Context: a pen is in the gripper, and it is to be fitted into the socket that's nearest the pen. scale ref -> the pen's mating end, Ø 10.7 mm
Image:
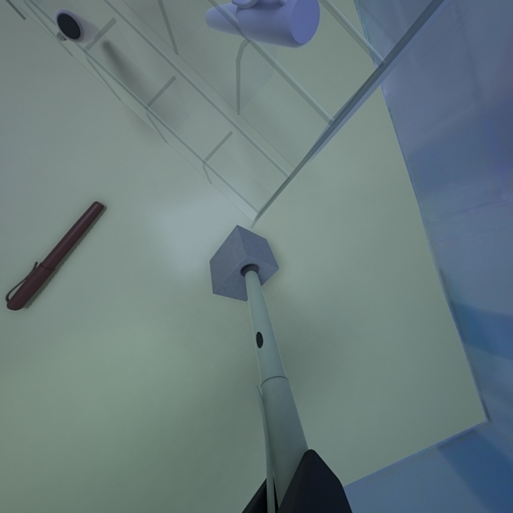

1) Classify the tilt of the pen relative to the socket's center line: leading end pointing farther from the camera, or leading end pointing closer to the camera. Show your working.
If it were straight, the pen would be seen about 50° from end-on
It's seen about 37° from end-on
Its rear end leans 50 - 37 = 13° closer to the camera, so its leading end points farther from the camera
=> farther

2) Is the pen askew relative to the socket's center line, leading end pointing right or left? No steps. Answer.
right

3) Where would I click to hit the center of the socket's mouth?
[249, 270]

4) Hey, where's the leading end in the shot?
[251, 274]

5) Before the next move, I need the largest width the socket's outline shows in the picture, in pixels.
19 px

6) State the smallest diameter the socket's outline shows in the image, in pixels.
13 px

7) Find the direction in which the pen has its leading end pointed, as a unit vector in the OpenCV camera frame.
[-0.15, -0.51, 0.85]

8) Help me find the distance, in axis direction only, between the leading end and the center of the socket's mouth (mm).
2.7 mm

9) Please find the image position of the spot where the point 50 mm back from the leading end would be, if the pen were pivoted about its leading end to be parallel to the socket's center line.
[268, 332]

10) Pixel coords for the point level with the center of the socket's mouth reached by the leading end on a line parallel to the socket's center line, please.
[250, 272]
